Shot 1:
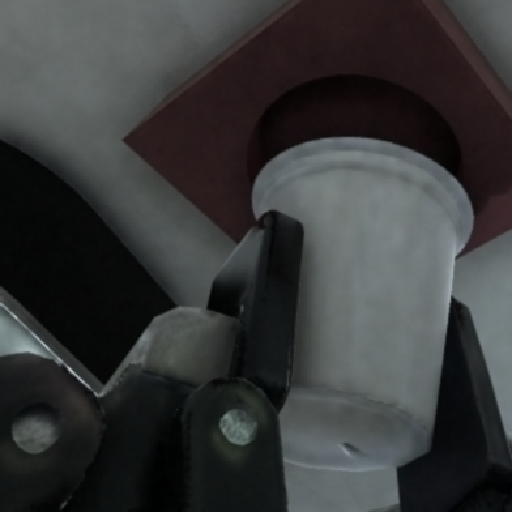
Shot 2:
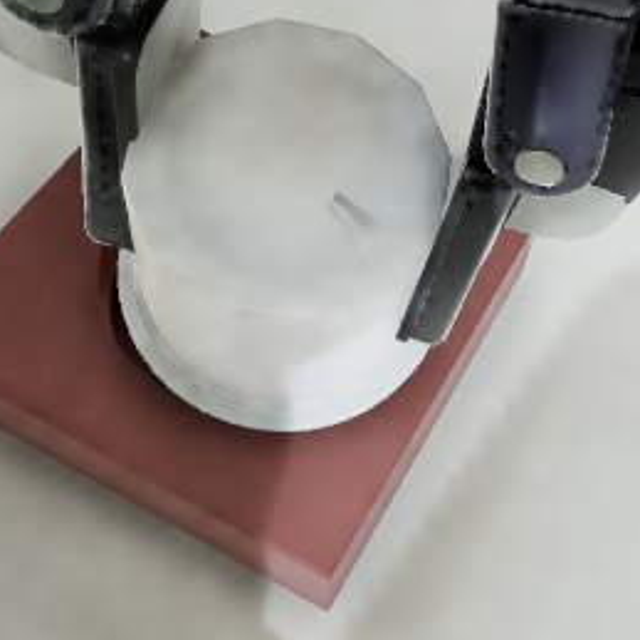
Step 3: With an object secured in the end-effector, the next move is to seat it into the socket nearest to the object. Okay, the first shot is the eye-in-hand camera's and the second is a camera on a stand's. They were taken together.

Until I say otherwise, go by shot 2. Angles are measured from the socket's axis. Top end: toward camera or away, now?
toward

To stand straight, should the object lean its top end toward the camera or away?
away

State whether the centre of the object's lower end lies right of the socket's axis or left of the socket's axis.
right

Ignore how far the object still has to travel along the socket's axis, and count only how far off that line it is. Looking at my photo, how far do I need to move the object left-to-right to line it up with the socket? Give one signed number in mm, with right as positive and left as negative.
-4 mm

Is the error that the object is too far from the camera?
No

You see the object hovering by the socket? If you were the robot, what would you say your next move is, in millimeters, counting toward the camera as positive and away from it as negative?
-5 mm

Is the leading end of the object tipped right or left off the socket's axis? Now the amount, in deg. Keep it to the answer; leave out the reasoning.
1° left
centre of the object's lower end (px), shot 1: x=363, y=212
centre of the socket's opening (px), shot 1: x=355, y=173
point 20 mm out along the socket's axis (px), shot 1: x=343, y=229
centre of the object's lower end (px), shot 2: x=288, y=272
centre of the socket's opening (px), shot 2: x=261, y=265
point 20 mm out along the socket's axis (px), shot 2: x=254, y=198
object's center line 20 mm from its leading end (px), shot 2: x=290, y=233
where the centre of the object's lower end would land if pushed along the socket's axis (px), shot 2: x=289, y=292
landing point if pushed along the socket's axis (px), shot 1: x=366, y=195
